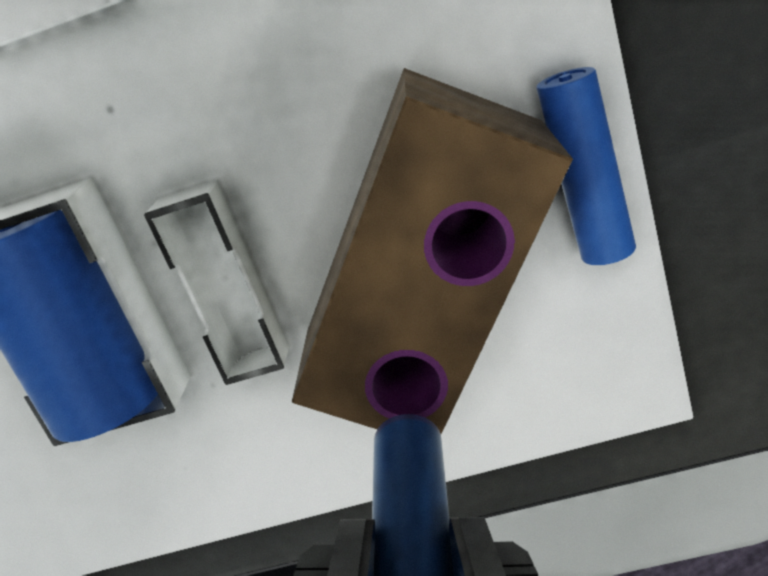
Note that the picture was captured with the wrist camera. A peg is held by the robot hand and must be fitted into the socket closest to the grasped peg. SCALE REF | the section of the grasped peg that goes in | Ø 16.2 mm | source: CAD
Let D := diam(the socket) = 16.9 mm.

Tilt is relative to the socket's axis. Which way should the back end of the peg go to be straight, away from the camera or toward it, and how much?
Toward the camera, 4.1 degrees.

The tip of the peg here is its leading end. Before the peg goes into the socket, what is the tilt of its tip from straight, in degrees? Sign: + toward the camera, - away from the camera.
+4.1°

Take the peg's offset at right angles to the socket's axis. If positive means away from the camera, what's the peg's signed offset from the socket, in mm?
+7.5 mm

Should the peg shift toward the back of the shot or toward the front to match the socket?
Toward the front

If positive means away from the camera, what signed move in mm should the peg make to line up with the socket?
-7.5 mm
